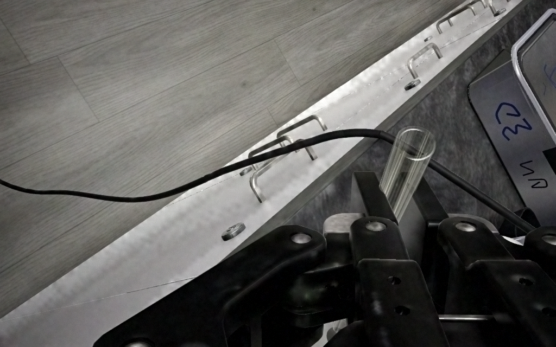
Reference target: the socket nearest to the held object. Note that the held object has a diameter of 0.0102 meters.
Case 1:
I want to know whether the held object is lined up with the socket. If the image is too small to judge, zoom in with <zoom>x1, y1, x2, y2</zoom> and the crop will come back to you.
<zoom>290, 247, 390, 347</zoom>
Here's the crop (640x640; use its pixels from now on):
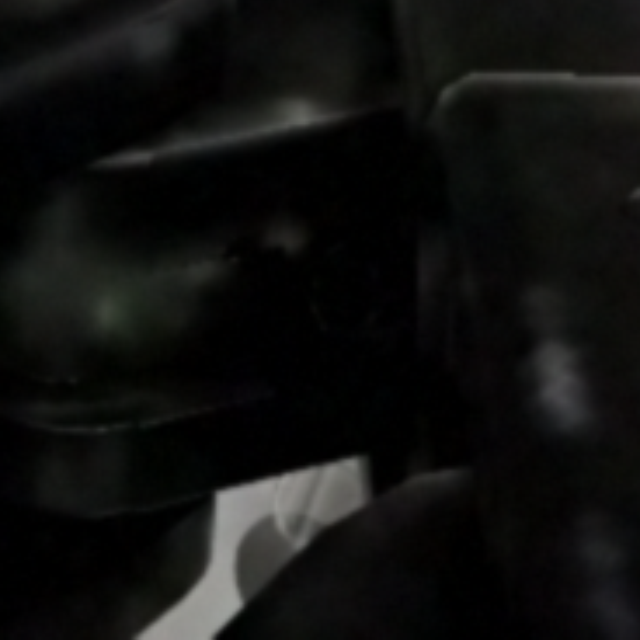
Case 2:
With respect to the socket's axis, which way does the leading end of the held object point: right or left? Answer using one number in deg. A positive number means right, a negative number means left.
18
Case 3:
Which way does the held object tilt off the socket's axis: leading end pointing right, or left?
right
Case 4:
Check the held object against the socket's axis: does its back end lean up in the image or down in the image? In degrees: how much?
down, 6°
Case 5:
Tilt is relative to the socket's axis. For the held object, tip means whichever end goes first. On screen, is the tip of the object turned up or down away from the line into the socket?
up
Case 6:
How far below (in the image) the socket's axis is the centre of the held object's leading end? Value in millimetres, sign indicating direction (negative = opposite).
-6.2
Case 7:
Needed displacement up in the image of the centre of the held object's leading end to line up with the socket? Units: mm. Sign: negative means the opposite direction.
-6.2
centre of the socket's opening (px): (297, 578)
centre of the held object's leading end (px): (327, 507)
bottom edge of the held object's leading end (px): (330, 563)
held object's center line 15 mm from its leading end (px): (342, 470)
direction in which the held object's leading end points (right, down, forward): [0.02, 0.48, 0.88]
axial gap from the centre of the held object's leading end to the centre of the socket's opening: 2.6 mm
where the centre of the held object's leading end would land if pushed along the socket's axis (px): (316, 515)
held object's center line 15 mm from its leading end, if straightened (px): (392, 454)
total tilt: 19°
